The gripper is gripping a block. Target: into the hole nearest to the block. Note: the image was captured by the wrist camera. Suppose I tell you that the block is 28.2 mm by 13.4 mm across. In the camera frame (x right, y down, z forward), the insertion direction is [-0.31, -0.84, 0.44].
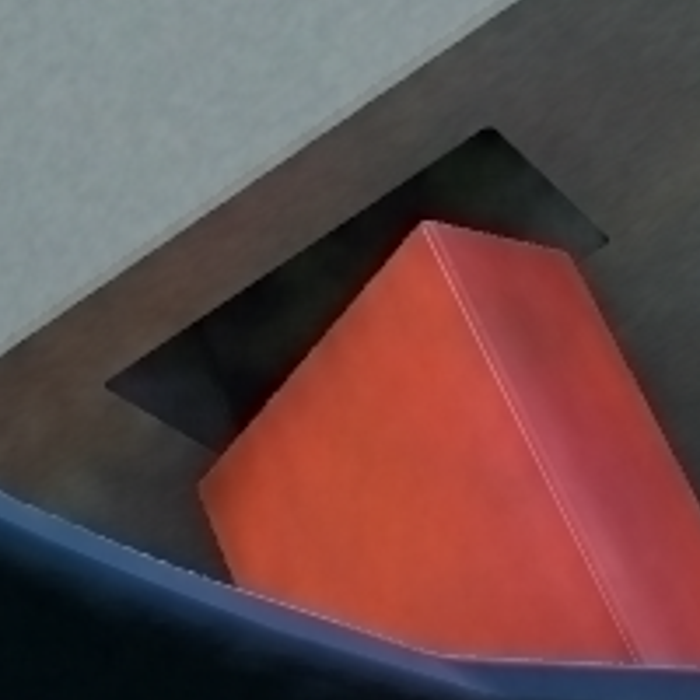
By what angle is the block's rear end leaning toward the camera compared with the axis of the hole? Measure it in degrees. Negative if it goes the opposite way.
-1
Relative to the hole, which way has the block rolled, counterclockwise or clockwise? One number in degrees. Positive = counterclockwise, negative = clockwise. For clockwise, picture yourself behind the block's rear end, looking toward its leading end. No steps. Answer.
20
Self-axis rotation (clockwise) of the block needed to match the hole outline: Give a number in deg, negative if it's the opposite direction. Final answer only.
20
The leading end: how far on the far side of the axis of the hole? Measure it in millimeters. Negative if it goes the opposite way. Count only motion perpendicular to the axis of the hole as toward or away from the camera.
-0.3
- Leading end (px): (376, 369)
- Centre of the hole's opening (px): (360, 312)
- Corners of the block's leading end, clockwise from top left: (422, 213), (569, 247), (337, 502), (192, 486)
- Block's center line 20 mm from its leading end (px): (485, 607)
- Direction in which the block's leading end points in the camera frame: [-0.38, -0.83, 0.42]
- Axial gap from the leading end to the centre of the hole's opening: 5.2 mm
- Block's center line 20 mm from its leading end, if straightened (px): (466, 611)
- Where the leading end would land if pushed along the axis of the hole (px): (355, 311)
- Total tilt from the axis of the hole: 4°
